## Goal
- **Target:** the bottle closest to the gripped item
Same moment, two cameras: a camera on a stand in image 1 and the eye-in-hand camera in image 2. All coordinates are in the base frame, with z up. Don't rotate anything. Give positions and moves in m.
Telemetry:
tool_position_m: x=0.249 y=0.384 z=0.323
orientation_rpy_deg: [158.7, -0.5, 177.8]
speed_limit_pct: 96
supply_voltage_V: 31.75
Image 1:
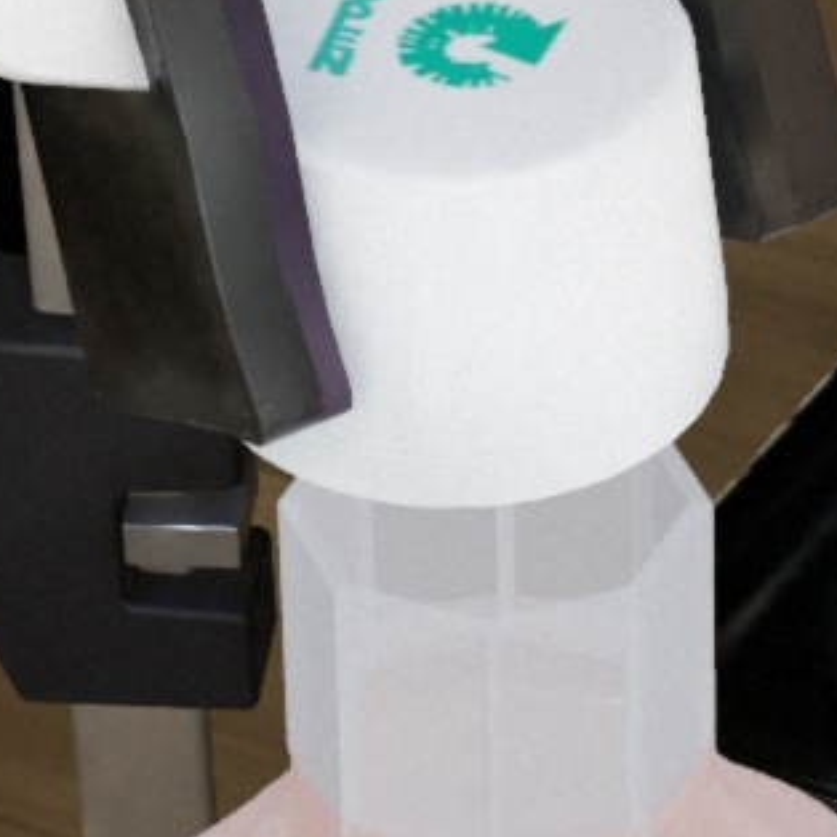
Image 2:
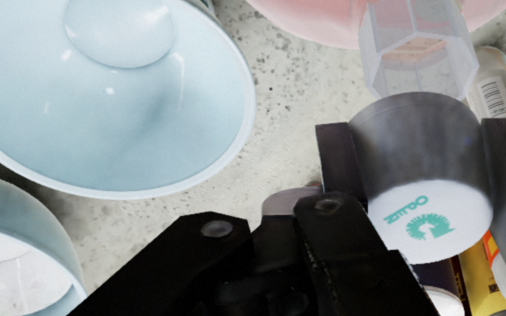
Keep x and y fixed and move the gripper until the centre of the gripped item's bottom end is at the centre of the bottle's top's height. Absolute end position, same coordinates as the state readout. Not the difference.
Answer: x=0.249 y=0.384 z=0.306
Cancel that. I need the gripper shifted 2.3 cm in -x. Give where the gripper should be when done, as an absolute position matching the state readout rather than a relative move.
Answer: x=0.226 y=0.384 z=0.323
